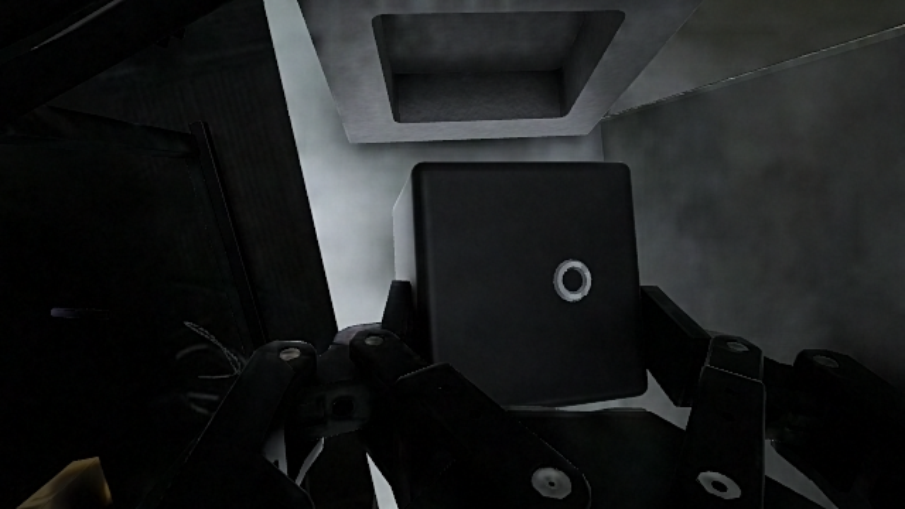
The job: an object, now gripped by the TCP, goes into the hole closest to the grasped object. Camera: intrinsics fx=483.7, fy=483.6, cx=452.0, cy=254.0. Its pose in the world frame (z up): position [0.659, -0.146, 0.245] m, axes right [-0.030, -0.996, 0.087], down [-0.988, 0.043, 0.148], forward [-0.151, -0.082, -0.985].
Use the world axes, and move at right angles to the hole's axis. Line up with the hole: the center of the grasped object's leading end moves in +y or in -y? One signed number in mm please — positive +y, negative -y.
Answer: +1.8
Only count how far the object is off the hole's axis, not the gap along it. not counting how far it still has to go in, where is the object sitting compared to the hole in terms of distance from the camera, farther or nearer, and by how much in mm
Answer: farther, 14.6 mm
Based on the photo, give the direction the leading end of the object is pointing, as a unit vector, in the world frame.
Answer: [0.97, 0.02, -0.22]
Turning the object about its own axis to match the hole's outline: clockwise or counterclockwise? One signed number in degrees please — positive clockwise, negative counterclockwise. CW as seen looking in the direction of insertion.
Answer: -10
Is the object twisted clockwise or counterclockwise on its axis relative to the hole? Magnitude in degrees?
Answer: Clockwise, 10°
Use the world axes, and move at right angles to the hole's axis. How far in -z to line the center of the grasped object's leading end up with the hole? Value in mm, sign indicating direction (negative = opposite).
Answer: -13.9
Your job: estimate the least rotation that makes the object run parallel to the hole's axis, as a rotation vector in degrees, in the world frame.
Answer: [0, 4, 0]
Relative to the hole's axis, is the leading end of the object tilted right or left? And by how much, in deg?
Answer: 0°
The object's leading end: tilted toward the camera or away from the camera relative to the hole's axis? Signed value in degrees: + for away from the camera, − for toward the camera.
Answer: -4
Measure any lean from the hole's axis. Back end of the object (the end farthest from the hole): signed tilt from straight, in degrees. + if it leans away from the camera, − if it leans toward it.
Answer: 4°
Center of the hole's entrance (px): (489, 77)
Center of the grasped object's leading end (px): (496, 184)
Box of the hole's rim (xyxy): [371, 9, 639, 123]
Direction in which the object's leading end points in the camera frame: [-0.07, -1.00, 0.07]
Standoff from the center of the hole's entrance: 35.7 mm
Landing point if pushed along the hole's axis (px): (488, 96)
